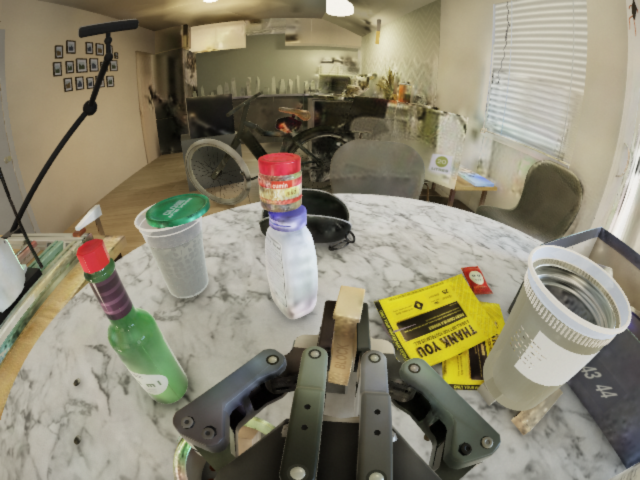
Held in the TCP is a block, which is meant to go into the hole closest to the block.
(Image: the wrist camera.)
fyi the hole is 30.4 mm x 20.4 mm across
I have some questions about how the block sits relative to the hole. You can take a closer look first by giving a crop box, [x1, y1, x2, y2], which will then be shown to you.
[250, 250, 420, 420]
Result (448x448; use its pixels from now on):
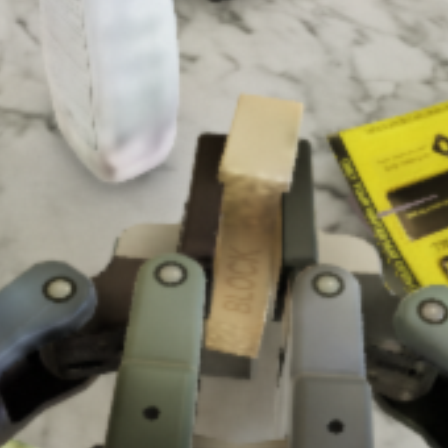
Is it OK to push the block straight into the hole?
No. Twist the block 7° counterclockwise, as seen from its tail end. Move the block 3.1 mm left and 4.2 mm away from the camera. Then guide it straight in.
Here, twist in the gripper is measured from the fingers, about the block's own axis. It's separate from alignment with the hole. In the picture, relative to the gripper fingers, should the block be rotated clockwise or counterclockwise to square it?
It should be rotated counterclockwise.
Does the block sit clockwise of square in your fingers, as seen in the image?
Yes
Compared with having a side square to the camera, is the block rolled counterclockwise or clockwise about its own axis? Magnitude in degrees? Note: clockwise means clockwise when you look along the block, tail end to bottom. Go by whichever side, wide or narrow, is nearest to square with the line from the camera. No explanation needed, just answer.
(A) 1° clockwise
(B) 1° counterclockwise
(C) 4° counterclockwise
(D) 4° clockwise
D
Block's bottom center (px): [239, 318]
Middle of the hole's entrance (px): [226, 334]
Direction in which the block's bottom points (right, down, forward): [-0.02, 0.84, 0.54]
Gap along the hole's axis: 17.4 mm
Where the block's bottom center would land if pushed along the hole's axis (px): [234, 347]
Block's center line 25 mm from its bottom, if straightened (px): [246, 268]
